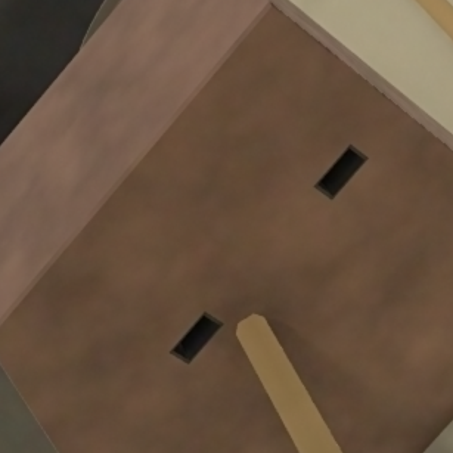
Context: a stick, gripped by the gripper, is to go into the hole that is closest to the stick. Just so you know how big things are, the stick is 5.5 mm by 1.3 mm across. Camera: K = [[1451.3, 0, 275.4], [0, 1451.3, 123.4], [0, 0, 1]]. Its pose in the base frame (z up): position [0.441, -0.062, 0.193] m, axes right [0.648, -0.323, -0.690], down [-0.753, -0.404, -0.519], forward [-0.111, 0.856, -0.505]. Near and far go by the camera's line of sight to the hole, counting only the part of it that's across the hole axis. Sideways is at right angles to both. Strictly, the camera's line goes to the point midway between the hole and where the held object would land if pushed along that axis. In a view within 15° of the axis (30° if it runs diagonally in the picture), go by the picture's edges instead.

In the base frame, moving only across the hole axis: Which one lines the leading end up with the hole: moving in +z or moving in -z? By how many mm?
+z, 2.1 mm

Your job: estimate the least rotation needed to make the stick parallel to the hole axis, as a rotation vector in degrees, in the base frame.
[-1, 0, 2]

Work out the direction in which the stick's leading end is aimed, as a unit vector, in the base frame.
[0.03, 1.00, 0.02]

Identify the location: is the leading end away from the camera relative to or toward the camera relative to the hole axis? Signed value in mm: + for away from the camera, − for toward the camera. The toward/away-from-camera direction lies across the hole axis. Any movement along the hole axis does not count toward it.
-1.7

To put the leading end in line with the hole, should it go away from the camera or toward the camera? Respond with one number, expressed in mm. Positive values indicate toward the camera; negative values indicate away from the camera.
-1.7

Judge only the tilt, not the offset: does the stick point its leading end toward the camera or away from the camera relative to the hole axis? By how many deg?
Toward, 2°

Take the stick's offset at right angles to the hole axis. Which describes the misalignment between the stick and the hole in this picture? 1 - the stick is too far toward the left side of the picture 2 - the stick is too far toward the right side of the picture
2

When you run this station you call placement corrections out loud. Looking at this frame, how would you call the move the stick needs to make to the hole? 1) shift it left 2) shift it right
1

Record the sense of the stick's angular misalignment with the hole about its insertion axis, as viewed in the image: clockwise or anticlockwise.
clockwise
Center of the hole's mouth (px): [196, 338]
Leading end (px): [247, 320]
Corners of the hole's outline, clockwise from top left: [203, 315], [220, 325], [189, 360], [172, 350]
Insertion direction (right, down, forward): [-0.32, -0.40, 0.86]
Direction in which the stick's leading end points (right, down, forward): [-0.32, -0.44, 0.84]
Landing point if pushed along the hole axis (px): [238, 305]
